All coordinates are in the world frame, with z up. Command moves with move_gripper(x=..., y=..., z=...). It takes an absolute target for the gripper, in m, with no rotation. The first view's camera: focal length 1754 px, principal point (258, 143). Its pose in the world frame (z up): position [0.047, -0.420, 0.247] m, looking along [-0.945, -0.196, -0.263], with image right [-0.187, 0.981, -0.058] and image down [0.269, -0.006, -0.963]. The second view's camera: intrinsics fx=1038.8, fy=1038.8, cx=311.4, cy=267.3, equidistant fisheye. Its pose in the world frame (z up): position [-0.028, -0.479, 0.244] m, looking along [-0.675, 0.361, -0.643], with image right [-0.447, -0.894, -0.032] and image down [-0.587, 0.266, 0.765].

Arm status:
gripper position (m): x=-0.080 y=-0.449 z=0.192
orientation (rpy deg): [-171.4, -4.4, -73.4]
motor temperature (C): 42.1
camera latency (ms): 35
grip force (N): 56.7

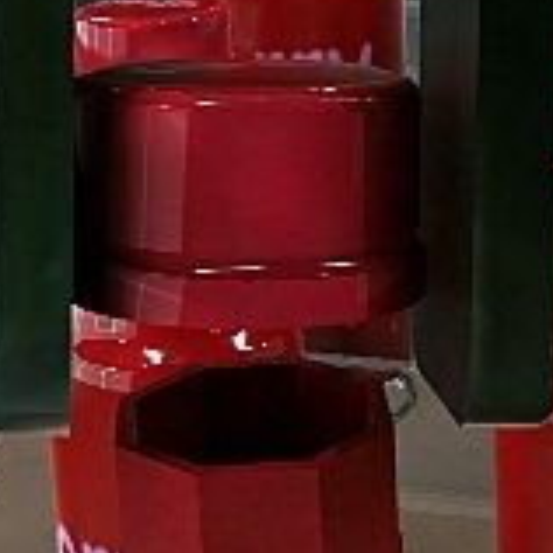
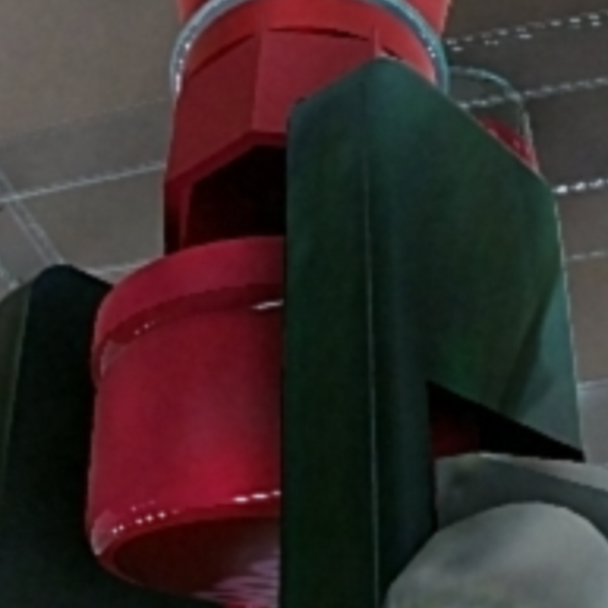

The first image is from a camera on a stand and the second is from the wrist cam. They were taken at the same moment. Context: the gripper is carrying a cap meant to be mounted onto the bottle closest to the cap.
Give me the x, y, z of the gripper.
x=-0.080 y=-0.449 z=0.192

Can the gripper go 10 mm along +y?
move_gripper(x=-0.080, y=-0.439, z=0.192)
